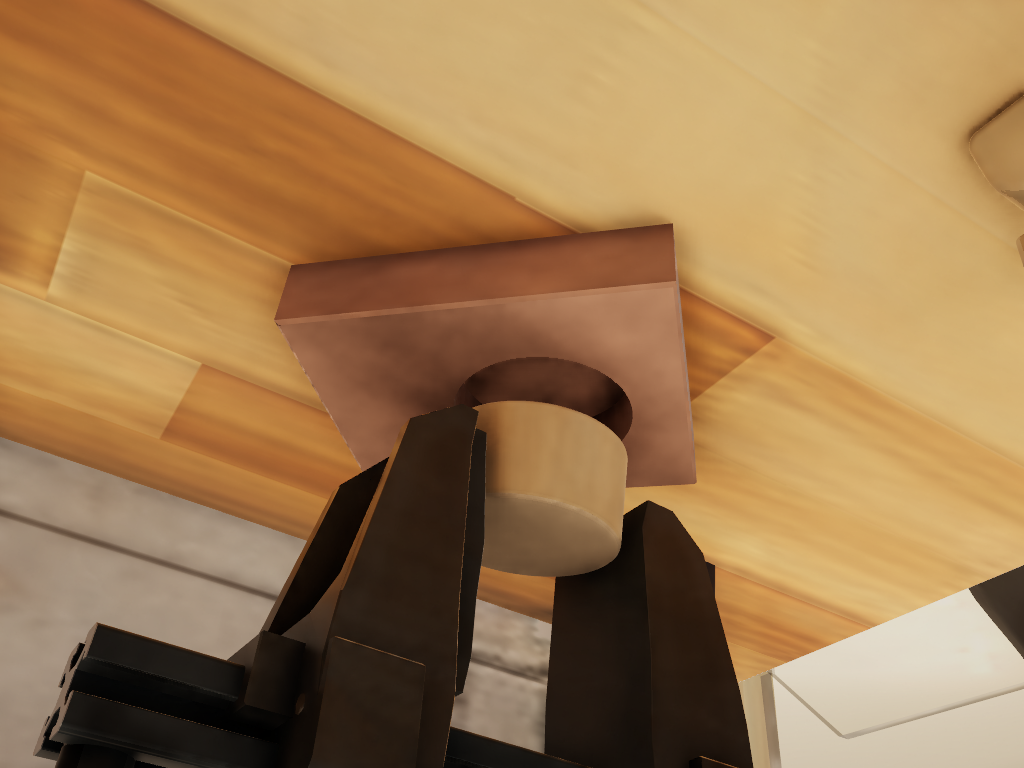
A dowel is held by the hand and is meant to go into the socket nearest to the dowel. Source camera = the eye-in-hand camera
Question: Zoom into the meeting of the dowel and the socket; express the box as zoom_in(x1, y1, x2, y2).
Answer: zoom_in(350, 250, 710, 610)
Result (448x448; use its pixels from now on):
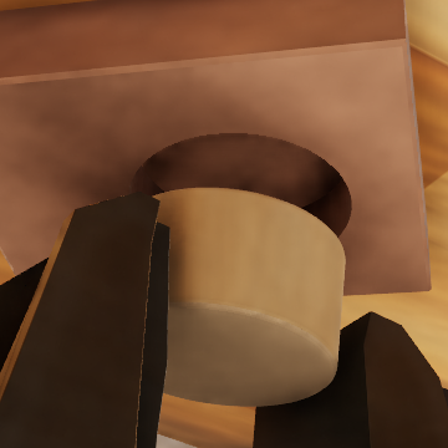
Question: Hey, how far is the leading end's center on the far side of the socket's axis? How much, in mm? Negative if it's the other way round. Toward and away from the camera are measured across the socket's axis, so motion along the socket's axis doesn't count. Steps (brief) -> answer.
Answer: Leading end at (230, 247), socket at (239, 206)
Gap along the axis ≈ 8.3 mm
Pushed straight in, it lands at (234, 191)
Its miss has a component of 14.3 px toward the camera
Scale that way ≈ 4.95 px/mm
Offset = 14.3 / 4.95 = 2.9 mm
Answer: -2.9
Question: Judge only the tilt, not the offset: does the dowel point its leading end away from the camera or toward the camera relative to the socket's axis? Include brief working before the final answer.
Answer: Leading end at (230, 247)
10 mm back along its center line: (219, 324)
If it were straight, that would be at (225, 320)
The difference has a component of 5.0 px away from the camera
At about 4.68 px/mm, that's 5.0 / 4.68 = 1.1 mm
Its rear end leans asin(1.1 / 10) = 6° that way, so its leading end points toward the camera
Answer: Toward
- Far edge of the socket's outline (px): (235, 268)
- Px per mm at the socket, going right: 8.1
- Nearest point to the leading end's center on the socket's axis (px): (236, 261)
